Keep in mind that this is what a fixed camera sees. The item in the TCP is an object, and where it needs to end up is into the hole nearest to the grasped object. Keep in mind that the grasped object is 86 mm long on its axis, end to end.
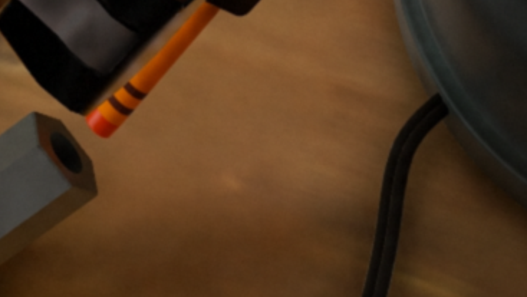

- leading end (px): (96, 126)
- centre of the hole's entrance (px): (66, 152)
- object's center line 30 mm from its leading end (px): (185, 22)
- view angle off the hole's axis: 69.9°
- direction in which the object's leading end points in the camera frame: [-0.60, 0.71, 0.37]
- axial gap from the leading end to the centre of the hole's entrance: 9 mm
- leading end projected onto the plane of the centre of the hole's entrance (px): (64, 150)
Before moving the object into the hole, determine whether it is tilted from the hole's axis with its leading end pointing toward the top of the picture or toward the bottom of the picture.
down
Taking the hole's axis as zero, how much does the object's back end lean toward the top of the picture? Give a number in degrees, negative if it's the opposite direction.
12.6
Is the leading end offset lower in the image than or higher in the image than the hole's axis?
higher
